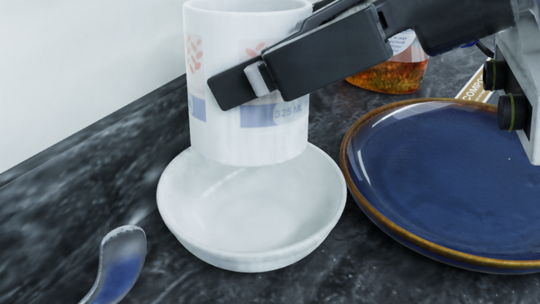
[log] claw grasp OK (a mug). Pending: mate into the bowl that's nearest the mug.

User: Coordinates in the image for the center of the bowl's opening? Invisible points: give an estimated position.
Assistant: (251, 183)
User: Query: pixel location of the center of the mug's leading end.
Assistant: (249, 142)
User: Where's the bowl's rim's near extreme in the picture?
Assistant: (253, 251)
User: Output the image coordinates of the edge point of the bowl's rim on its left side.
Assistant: (161, 185)
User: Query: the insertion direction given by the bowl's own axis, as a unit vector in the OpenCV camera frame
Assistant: [-0.01, 0.80, 0.60]
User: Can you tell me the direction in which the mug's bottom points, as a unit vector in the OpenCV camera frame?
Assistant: [-0.01, 0.91, 0.41]
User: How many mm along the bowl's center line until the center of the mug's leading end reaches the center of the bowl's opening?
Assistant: 37 mm
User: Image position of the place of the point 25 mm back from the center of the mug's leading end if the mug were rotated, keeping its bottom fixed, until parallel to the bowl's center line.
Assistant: (248, 112)
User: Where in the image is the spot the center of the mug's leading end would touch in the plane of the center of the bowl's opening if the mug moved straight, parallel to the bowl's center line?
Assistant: (250, 183)
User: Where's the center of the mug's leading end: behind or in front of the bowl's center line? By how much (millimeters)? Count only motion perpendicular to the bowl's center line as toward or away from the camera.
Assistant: 0 mm
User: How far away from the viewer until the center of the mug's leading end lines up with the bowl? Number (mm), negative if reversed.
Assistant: 0
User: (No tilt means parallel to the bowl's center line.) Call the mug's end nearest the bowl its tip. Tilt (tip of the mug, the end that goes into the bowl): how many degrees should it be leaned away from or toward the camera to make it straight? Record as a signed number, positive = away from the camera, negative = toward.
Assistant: 13°
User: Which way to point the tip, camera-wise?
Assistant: Away from the camera.
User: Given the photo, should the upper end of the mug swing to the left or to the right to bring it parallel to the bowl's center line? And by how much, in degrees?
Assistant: Left, 1°
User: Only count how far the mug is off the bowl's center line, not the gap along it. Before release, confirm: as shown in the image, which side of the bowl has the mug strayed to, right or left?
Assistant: Left
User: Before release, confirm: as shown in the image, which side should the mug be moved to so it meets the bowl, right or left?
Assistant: Right
